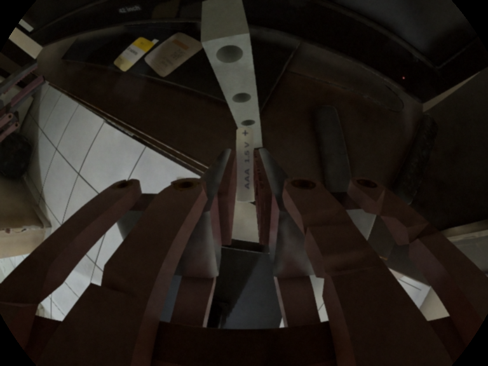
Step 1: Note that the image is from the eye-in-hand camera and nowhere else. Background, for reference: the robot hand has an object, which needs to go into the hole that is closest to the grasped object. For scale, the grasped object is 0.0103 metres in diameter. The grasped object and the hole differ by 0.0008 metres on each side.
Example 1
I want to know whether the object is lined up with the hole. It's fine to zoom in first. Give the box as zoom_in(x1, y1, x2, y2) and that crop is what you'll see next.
zoom_in(140, 60, 290, 210)
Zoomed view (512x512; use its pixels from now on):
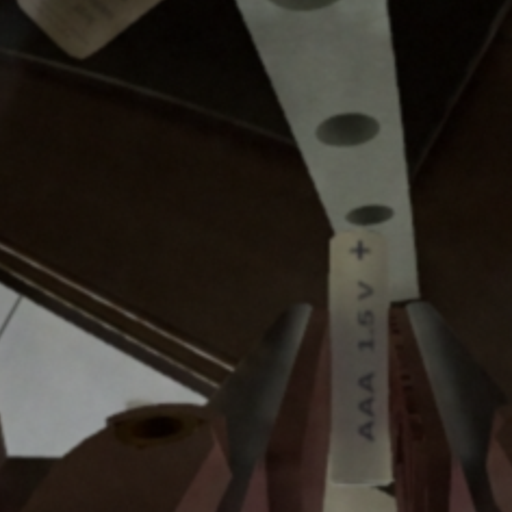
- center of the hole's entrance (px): (347, 130)
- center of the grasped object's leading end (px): (359, 234)
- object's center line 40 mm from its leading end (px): (360, 459)
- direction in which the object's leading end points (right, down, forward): [0.00, -0.99, 0.13]
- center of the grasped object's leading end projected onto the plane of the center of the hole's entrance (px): (347, 137)
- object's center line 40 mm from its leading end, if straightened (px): (385, 458)
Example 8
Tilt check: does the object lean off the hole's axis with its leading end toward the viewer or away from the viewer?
away
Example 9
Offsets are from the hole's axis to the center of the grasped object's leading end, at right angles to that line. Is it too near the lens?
No
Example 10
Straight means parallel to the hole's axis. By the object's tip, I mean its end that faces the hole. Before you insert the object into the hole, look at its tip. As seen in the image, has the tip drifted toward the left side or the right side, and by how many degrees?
The right side, 6 degrees
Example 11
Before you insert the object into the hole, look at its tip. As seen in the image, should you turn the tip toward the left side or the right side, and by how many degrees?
The left side, 6 degrees
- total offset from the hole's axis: 2.5 mm
